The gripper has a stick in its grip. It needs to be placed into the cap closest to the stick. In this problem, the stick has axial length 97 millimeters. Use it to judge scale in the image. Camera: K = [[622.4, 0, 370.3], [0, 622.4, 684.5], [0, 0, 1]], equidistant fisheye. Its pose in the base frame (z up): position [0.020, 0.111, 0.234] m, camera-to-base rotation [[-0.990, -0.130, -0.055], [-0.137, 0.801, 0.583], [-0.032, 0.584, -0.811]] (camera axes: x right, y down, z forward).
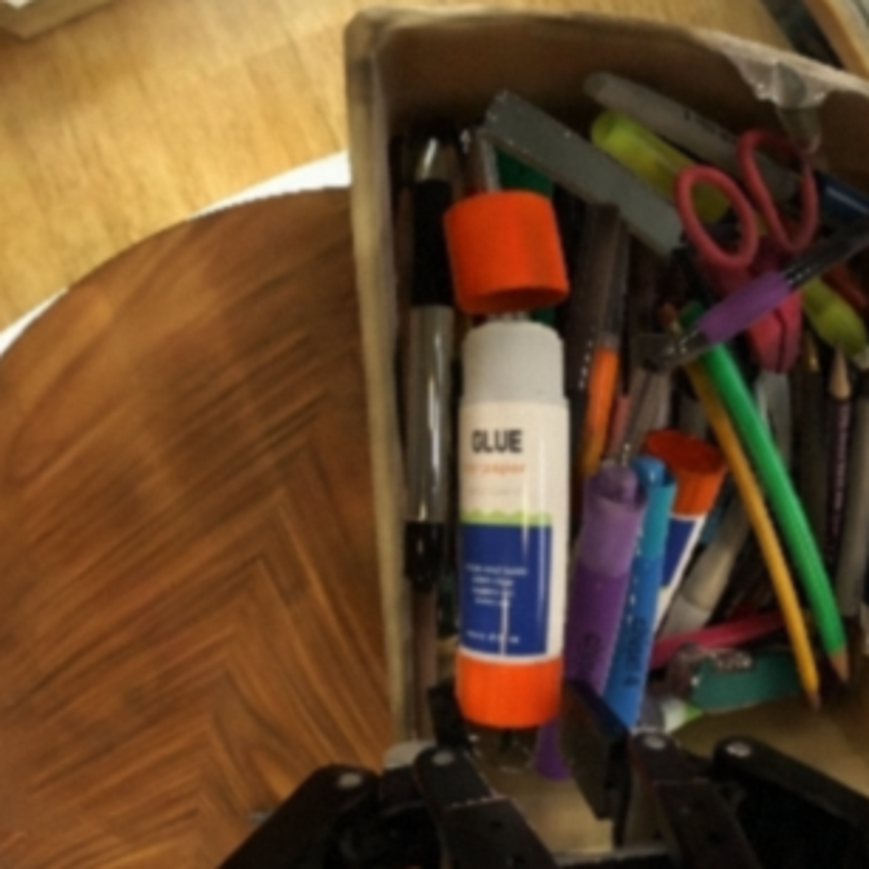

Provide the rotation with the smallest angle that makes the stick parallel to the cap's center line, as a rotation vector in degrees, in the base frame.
[-3, -3, 7]
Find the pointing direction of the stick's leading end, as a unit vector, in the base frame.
[0.17, -0.93, -0.34]
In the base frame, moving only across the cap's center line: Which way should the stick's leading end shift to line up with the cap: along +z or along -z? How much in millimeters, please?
Unclear from this view: probably between 4.0 mm -z and 8.0 mm +z. A closer look or another angle would help.
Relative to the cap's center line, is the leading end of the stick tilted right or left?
right
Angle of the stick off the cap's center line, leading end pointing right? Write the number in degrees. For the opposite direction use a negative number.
6.4
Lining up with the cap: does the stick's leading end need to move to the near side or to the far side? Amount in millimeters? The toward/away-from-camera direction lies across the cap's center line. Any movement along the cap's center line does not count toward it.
Can't tell exactly from this view: probably between 8.0 mm to the near side and 5.0 mm to the far side. A closer look or another angle would help.
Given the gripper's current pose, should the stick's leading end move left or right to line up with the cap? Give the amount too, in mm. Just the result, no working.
right, 1.9 mm
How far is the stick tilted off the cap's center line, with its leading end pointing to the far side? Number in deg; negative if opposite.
5.2
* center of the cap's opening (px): (513, 301)
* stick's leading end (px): (511, 332)
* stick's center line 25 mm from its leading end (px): (515, 429)
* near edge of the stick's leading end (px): (509, 318)
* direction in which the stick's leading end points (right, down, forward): [-0.03, -0.96, -0.27]
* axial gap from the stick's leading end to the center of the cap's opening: 7.9 mm
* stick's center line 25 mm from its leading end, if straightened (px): (527, 429)
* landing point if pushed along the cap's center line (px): (506, 302)
